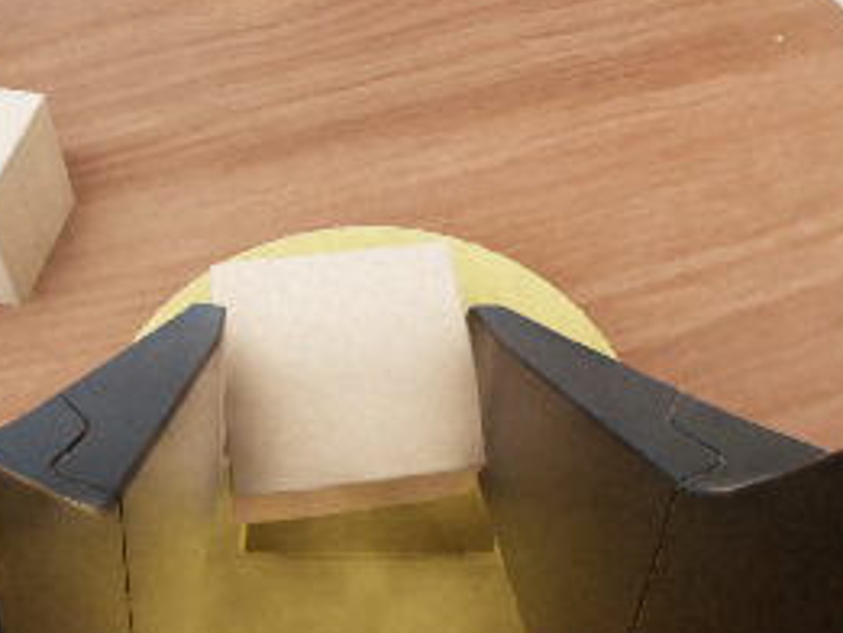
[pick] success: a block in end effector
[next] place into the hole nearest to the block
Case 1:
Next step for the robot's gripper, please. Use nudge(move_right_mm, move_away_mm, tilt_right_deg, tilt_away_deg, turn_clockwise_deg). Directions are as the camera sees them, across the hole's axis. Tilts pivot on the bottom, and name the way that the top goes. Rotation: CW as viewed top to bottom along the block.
nudge(5.1, -0.2, -4, 11, 9)
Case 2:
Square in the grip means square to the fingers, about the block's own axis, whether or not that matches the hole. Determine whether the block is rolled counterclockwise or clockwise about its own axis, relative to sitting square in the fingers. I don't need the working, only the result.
counterclockwise
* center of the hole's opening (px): [374, 440]
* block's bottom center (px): [337, 405]
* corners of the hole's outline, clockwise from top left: [255, 335], [489, 336], [508, 553], [237, 552]
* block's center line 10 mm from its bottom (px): [344, 378]
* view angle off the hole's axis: 27 deg
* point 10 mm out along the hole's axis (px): [377, 404]
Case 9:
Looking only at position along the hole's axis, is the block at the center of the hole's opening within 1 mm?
no
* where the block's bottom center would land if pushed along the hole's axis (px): [336, 436]
